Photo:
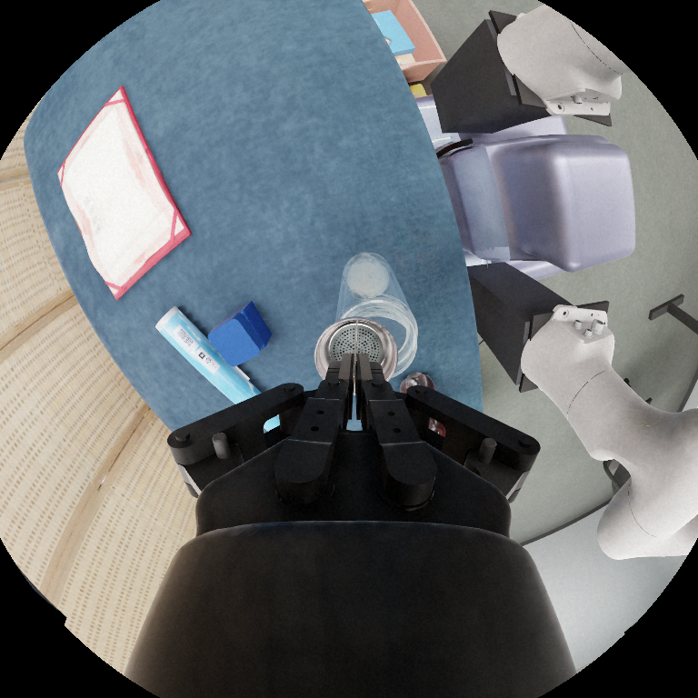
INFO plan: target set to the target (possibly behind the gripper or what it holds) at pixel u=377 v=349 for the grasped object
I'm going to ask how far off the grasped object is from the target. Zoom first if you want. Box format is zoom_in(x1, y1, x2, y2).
zoom_in(250, 250, 470, 470)
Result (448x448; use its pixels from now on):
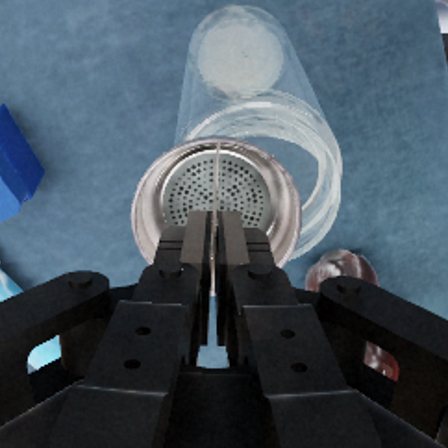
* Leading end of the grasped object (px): (216, 204)
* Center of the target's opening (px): (260, 203)
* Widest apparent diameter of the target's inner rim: 144 px
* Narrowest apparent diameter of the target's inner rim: 122 px
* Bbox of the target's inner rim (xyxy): [187, 137, 331, 260]
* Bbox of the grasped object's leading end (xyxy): [149, 139, 282, 264]
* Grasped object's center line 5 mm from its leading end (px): (216, 210)
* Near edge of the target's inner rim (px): (256, 137)
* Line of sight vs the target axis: 32°
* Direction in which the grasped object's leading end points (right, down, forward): [0.01, -0.34, 0.94]
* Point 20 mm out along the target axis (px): (264, 235)
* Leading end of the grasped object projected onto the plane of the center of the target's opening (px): (215, 180)
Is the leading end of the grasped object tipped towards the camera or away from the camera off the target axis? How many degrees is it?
Away, 12°
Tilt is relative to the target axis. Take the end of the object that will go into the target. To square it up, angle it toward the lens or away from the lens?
Toward the lens
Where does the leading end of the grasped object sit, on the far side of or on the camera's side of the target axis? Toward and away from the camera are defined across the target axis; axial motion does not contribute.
Camera's side
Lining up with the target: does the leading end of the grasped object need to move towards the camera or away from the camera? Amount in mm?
Away, 11 mm
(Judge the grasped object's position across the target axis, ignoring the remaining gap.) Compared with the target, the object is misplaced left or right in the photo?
Left
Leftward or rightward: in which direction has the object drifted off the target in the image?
Leftward
